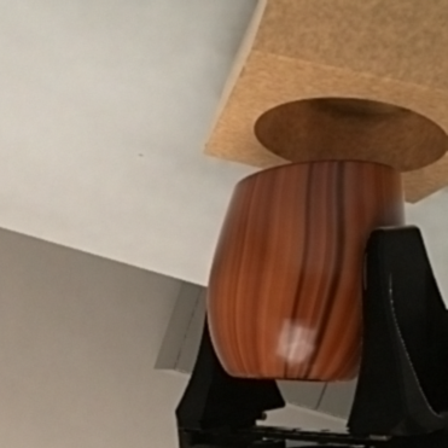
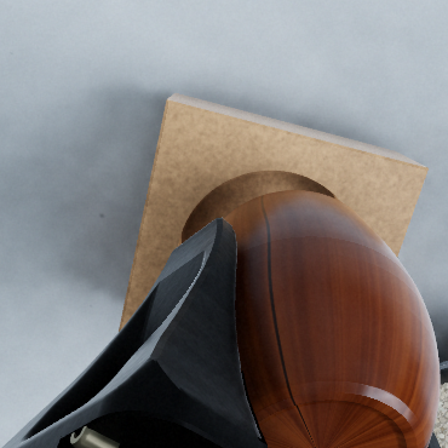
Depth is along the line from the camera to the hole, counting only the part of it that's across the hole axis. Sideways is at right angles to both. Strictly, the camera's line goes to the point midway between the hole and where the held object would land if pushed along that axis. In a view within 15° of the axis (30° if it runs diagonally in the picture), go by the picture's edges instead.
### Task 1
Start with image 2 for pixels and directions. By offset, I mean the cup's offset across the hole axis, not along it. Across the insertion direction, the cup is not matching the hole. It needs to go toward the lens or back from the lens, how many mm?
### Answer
Back from the lens, 4 mm.
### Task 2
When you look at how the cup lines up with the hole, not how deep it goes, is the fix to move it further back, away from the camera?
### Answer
Yes
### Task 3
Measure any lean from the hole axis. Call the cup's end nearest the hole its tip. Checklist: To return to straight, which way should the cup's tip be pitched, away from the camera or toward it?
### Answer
The tip should be pitched 11° away from the camera.
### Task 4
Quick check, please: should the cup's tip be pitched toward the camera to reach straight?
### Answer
No
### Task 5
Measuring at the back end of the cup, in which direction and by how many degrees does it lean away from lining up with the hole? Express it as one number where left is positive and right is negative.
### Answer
+6°
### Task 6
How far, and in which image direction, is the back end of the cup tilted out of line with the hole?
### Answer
6° to the left
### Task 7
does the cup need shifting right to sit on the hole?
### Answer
no
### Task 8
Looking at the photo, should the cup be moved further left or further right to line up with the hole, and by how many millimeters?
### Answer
Further left, 7 mm
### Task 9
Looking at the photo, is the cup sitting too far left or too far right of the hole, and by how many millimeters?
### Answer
Too far right, 7 mm
